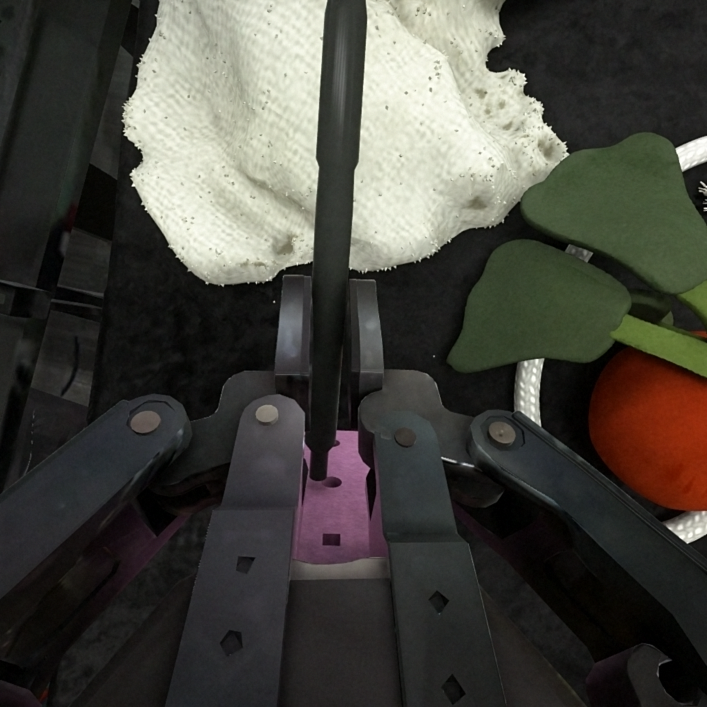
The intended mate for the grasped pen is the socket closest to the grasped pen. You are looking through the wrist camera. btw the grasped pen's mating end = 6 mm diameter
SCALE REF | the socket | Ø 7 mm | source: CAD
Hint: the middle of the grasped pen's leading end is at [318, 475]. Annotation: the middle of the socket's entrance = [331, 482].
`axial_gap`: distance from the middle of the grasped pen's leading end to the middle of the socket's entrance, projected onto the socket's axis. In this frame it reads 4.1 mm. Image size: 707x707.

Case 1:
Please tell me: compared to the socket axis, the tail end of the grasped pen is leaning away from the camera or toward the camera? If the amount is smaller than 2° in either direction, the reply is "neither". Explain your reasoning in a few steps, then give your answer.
If it were straight, the grasped pen would be seen about 59° from end-on
It's seen about 54° from end-on
Its tail end leans 59 - 54 = 5° toward the camera, so its leading end points away from the camera
Answer: Toward
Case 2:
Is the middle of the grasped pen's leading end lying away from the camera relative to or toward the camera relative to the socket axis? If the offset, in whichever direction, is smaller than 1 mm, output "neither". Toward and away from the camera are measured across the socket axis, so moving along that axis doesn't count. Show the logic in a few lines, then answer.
Leading end at [318, 475], socket at [331, 482]
Gap along the axis ≈ 4.1 mm
Pushed straight in, it lands at [317, 486]
Its miss has a component of 5.3 px toward the camera
Scale that way ≈ 1.63 px/mm
Offset = 5.3 / 1.63 = 3.3 mm
Answer: Toward
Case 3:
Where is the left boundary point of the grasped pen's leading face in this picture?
[308, 475]
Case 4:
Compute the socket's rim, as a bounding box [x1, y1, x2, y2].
[321, 476, 341, 487]
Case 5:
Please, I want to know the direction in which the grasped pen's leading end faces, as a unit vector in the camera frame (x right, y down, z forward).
[-0.08, 0.93, 0.35]
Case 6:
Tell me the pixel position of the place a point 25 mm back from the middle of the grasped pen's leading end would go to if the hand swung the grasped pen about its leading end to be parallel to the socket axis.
[321, 405]
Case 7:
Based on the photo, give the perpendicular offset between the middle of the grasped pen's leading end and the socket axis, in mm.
5.7
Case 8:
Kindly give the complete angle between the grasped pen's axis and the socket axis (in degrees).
5
